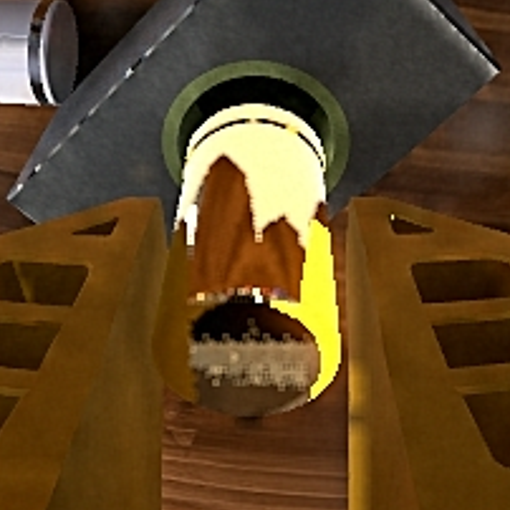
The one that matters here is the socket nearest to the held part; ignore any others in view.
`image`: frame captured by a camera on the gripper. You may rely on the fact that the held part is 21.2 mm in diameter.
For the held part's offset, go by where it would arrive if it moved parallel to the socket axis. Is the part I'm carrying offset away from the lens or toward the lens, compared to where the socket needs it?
It's offset toward the lens.
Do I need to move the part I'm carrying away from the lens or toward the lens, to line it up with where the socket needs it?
I need to move it away from the lens.
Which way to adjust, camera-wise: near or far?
Far.
